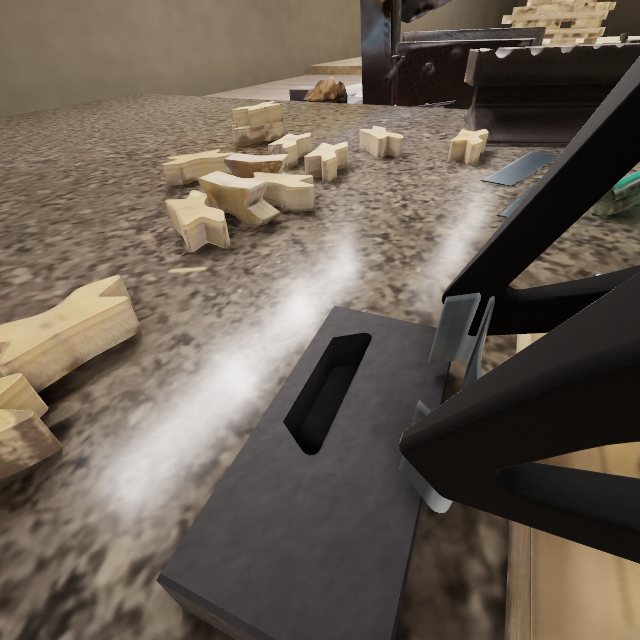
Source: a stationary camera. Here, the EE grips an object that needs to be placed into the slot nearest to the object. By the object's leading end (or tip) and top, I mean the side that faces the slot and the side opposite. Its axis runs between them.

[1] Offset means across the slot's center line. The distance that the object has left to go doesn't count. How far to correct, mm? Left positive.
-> 29 mm
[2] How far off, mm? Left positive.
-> -29 mm
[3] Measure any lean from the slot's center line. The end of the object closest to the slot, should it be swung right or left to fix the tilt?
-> It should be swung right.
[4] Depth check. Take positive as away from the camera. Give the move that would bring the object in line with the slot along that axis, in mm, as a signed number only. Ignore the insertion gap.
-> +10
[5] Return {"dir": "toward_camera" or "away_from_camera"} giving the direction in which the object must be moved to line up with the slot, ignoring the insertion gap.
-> {"dir": "away_from_camera"}
